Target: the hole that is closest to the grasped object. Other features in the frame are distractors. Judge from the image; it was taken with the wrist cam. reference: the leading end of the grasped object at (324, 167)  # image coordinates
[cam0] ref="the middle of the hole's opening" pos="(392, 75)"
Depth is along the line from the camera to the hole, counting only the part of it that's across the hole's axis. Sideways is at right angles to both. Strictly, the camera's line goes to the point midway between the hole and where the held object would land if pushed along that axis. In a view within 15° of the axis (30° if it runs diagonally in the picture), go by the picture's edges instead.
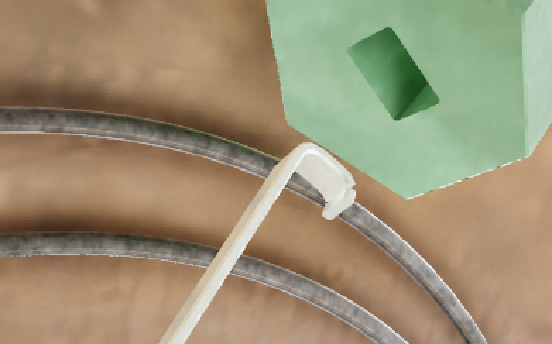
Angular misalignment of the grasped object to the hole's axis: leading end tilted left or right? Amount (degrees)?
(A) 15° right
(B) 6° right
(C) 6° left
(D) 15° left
C
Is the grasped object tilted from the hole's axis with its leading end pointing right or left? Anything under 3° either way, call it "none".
Left
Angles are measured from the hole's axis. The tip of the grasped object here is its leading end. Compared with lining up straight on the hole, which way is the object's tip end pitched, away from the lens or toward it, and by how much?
Toward the lens, 3°
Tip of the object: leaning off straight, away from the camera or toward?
Toward
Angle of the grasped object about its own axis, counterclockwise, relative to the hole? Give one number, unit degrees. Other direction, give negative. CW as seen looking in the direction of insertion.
13
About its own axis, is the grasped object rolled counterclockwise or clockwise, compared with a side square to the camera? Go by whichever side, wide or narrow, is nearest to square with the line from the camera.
Clockwise
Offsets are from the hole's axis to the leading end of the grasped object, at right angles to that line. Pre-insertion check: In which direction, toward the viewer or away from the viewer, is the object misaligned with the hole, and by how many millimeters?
Away from the viewer, 2.0 mm
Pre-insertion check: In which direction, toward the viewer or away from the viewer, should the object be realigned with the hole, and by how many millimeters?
Toward the viewer, 2.0 mm
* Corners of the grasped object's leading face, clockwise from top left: (289, 156), (311, 137), (359, 177), (335, 195)
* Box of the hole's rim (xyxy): [344, 25, 441, 122]
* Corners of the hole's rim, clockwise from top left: (344, 48), (390, 25), (441, 102), (395, 122)
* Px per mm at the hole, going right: 4.8
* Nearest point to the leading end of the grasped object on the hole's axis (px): (324, 157)
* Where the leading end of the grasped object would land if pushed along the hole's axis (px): (391, 84)
